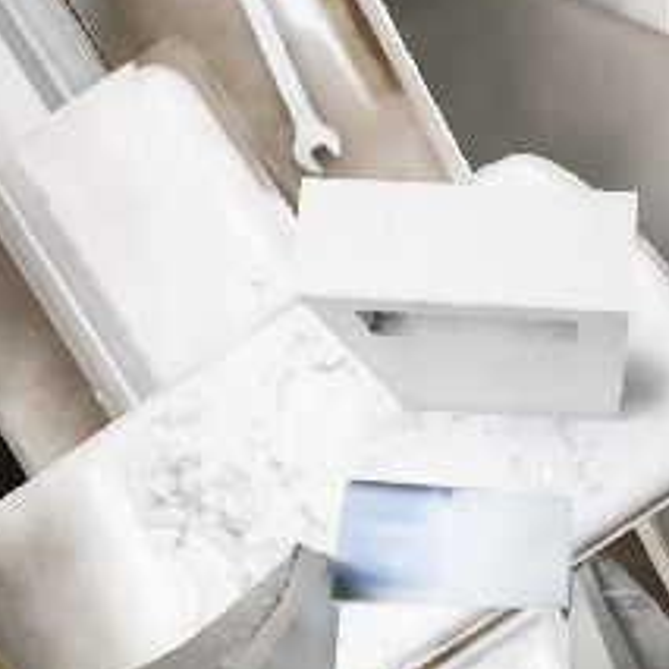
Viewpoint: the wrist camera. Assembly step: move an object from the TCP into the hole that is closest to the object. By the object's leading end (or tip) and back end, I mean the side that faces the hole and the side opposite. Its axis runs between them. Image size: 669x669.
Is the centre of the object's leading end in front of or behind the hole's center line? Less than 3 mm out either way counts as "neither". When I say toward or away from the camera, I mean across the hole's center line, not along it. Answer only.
In front
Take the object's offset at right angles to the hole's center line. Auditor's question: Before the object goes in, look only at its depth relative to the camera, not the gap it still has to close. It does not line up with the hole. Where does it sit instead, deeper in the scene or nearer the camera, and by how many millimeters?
Nearer the camera, 11.3 mm
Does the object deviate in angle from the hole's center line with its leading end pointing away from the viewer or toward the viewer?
Toward
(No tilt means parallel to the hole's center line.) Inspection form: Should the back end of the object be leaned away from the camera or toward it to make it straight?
The back end should be leaned 2° toward the camera.
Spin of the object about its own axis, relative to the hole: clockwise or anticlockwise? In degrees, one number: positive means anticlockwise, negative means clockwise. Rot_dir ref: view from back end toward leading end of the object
-7
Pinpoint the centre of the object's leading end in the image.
(458, 489)
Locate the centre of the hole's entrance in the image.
(470, 328)
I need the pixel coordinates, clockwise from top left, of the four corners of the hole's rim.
(352, 309), (578, 321), (579, 346), (373, 335)
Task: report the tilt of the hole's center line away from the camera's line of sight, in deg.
77
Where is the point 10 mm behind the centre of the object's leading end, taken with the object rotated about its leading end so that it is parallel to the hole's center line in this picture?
(452, 567)
